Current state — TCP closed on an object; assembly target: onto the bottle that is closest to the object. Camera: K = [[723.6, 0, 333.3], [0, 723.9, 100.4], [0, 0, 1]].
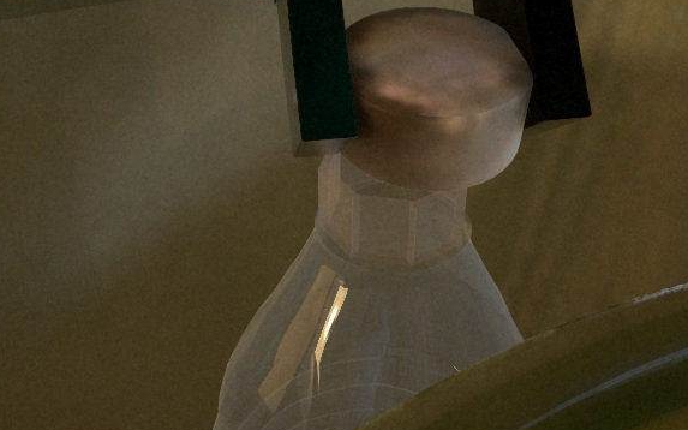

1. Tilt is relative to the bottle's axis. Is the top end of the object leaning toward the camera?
Yes
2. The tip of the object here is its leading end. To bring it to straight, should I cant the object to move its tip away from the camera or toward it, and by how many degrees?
Tip toward the camera, 10.1°
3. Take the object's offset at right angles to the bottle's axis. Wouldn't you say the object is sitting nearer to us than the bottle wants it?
No
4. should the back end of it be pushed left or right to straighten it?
left
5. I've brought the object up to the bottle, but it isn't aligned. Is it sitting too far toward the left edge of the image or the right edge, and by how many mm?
The right edge, 3.9 mm
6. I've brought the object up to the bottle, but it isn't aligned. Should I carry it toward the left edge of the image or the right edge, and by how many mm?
The left edge, 3.9 mm
